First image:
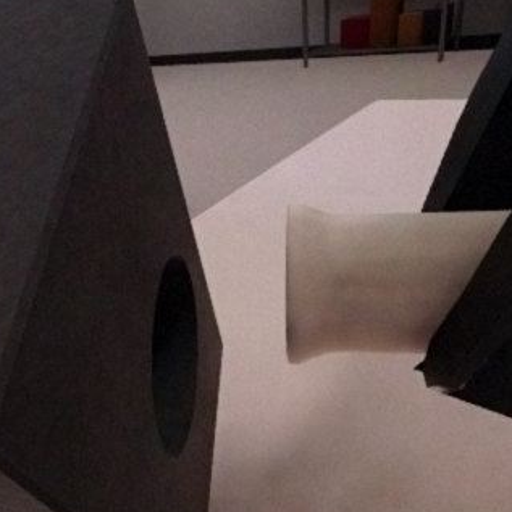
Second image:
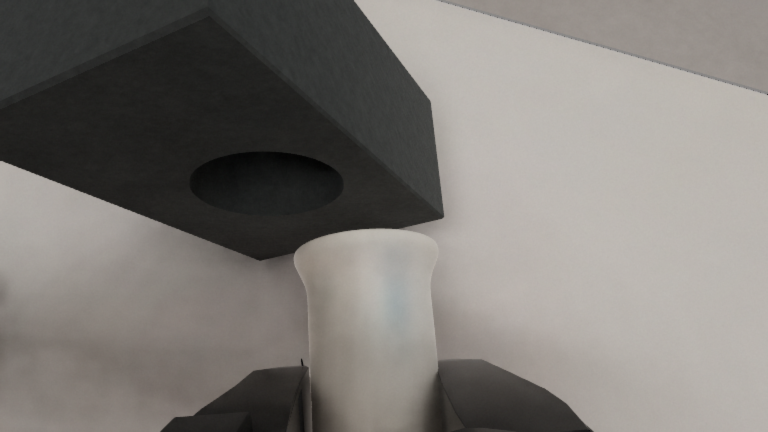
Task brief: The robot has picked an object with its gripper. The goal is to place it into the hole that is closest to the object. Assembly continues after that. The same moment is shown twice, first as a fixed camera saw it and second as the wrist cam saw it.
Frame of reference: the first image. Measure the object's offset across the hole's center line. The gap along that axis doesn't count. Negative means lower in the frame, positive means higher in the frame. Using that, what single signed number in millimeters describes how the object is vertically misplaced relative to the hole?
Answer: +12.5 mm
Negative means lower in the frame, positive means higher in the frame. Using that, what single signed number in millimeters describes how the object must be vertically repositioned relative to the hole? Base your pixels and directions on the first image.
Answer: -12.5 mm
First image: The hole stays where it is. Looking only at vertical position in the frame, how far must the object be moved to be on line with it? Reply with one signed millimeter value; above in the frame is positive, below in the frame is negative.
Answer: -12.5 mm
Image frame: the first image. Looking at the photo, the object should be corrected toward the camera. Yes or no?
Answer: Yes
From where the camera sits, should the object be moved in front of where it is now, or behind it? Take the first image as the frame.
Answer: in front
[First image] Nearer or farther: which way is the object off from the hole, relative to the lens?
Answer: Farther
